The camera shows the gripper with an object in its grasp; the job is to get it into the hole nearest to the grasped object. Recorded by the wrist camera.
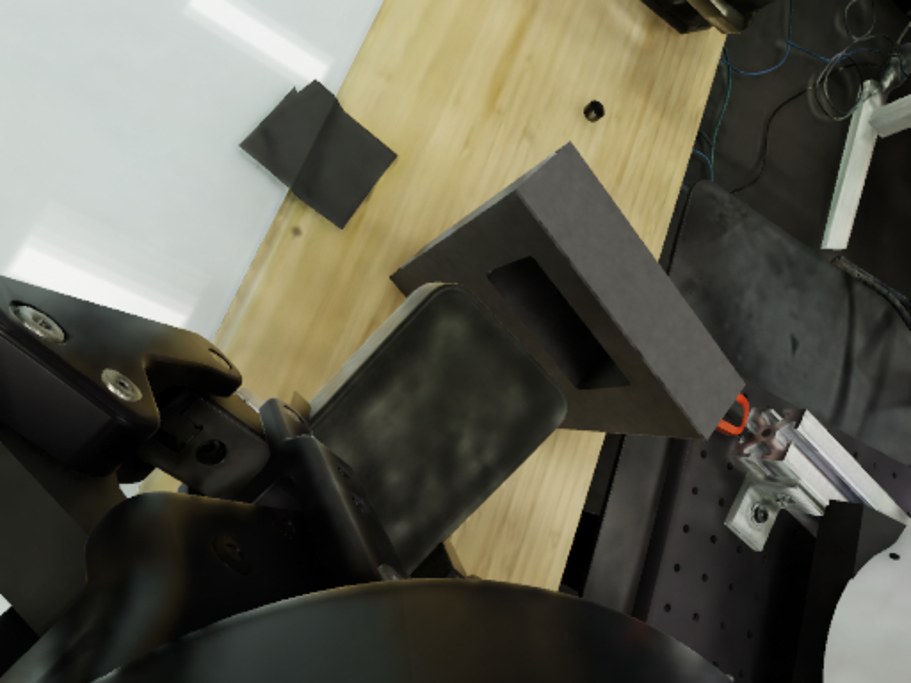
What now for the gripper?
Swing the object's back end 15.4° toward the camera, pivoting on its leading end. Move the object 10 mm right and 18 mm away from the camera. Then slide it straight in.

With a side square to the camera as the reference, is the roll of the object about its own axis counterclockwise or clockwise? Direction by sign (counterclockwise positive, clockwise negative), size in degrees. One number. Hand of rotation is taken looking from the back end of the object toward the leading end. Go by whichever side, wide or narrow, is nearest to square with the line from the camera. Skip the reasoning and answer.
-15.1
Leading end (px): (505, 334)
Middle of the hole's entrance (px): (555, 328)
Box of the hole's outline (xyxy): [483, 252, 634, 389]
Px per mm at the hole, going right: 3.0
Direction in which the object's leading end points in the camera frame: [0.70, -0.71, 0.10]
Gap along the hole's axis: 23 mm
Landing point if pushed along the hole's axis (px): (553, 285)
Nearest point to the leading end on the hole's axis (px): (512, 375)
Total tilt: 15.4°
